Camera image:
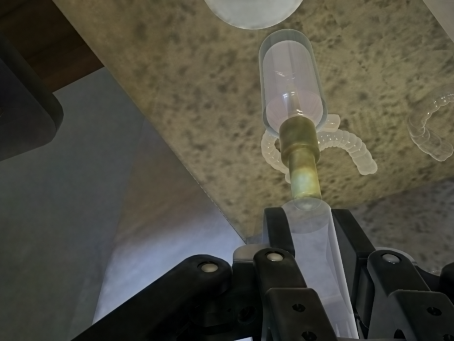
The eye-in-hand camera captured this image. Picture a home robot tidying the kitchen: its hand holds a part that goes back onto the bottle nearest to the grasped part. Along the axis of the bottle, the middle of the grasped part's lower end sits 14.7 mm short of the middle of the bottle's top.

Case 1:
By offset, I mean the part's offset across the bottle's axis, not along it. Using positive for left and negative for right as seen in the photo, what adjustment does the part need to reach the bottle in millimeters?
-2.2 mm

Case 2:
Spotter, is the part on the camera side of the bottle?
Yes

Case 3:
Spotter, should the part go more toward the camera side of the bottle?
No

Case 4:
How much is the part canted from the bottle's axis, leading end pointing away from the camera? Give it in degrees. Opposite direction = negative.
1

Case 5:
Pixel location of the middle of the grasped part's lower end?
(303, 216)

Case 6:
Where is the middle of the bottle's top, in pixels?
(307, 202)

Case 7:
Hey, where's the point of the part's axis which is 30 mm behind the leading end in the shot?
(315, 283)

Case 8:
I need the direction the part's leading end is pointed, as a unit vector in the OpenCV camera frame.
[0.01, -0.67, 0.74]

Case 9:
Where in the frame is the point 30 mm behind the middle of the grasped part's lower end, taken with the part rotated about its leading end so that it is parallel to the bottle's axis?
(312, 284)

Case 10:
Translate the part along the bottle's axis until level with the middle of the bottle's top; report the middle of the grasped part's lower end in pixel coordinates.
(300, 188)

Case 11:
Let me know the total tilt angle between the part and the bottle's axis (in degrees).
2°
